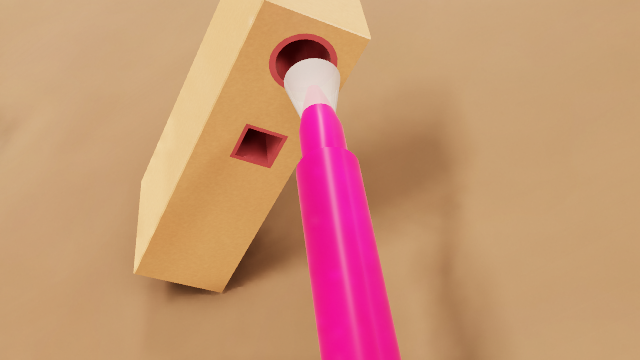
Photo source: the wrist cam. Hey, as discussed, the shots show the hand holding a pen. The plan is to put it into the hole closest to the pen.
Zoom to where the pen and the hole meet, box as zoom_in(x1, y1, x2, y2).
zoom_in(210, 0, 510, 300)
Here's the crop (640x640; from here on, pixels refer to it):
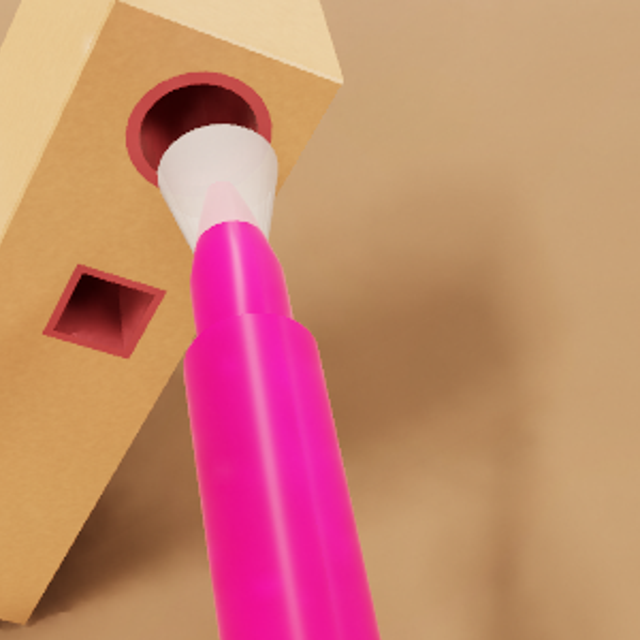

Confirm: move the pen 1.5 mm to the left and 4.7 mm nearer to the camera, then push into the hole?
No. That move goes the wrong way. Tilt the pen's back end 4 degrees nearer to the camera, pivoting on its leading end. Move the pen 1.5 mm to the left and 4.7 mm further from the camera. Then slide it straight in.
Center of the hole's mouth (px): (199,135)
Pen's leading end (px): (216,163)
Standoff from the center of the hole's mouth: 13.7 mm
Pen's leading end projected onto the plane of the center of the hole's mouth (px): (205,103)
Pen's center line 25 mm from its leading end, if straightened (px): (239,288)
